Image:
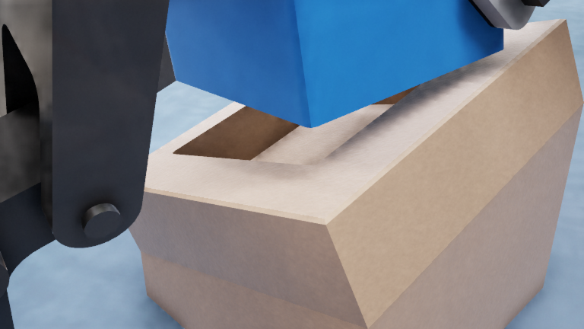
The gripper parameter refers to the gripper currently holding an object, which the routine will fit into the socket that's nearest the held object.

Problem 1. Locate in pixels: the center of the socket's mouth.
(313, 102)
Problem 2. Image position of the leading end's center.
(331, 64)
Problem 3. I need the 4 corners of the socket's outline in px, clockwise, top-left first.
(170, 153), (312, 63), (467, 48), (314, 165)
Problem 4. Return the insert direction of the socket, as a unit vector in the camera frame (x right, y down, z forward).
[0.35, 0.86, 0.36]
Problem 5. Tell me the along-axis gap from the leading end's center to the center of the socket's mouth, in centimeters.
1.2
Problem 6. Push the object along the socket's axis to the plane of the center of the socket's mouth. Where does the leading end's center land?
(346, 105)
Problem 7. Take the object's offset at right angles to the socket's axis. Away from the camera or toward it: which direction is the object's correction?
Away from the camera.
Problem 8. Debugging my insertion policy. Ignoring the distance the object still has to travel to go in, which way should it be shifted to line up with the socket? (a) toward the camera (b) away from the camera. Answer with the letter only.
b
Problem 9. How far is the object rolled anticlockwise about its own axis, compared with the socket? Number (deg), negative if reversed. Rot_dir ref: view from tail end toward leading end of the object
-8
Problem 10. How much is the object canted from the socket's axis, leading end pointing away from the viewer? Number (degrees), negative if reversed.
3
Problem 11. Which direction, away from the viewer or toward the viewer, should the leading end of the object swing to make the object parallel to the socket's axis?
Toward
